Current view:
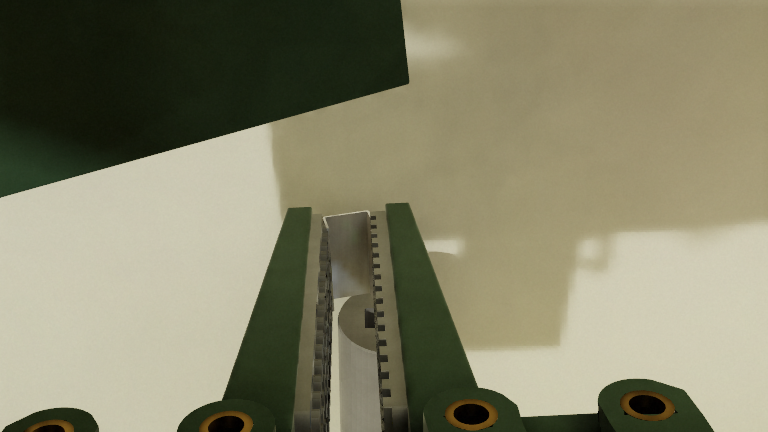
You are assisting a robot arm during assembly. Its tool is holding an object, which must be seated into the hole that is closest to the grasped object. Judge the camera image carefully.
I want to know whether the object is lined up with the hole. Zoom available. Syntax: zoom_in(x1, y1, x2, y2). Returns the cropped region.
zoom_in(270, 110, 520, 360)
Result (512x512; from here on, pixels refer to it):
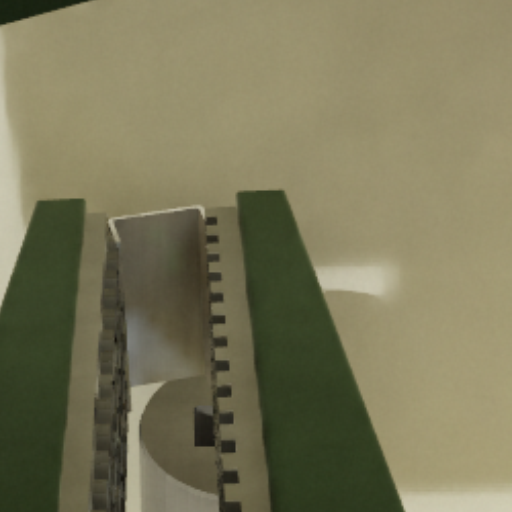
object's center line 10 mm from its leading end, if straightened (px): (167, 312)
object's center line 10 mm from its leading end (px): (164, 307)
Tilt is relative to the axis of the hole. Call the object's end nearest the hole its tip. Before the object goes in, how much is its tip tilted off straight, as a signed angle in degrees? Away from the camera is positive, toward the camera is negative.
-4°
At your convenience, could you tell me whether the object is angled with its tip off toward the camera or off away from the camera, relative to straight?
Toward
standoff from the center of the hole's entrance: 13 mm
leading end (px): (168, 392)
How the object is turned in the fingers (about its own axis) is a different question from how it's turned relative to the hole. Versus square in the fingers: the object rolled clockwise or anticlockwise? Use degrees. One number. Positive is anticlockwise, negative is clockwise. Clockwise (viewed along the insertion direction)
11
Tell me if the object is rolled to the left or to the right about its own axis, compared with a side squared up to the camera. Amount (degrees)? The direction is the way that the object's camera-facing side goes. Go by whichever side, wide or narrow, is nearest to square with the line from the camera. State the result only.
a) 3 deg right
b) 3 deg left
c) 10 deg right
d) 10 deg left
c
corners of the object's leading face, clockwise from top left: (118, 386), (208, 371), (219, 397), (127, 412)
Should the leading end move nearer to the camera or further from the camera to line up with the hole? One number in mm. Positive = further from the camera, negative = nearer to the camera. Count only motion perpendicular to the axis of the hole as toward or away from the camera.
11
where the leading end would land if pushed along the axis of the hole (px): (169, 491)
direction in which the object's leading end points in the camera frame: [0.03, 0.87, 0.50]
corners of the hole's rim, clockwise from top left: (193, 405), (297, 403), (302, 445), (194, 446)
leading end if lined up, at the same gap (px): (249, 327)
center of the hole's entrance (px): (247, 424)
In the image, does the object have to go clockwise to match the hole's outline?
Yes.
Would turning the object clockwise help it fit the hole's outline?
Yes.
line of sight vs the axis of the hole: 49 deg
